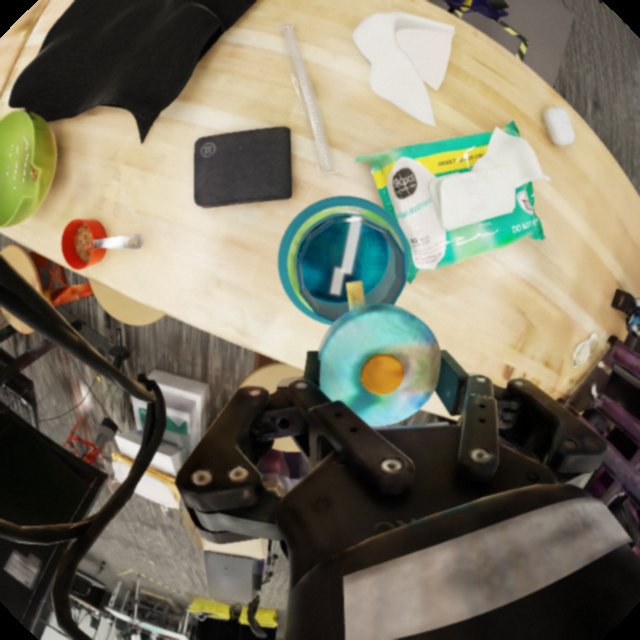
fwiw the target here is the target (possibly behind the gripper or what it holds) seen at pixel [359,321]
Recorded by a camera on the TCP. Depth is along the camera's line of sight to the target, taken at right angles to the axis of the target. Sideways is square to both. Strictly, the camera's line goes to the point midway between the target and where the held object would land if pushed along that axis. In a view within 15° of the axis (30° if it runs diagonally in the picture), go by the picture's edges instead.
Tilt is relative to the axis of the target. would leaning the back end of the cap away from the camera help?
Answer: yes
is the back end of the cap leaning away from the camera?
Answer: no
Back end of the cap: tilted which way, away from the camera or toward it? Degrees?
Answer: Toward the camera, 7°
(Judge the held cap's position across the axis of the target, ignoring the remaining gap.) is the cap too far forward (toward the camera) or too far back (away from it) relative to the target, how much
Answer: too far back, 25.0 mm
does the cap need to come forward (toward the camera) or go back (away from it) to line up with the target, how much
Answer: forward, 25.0 mm
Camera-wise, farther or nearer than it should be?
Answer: Farther
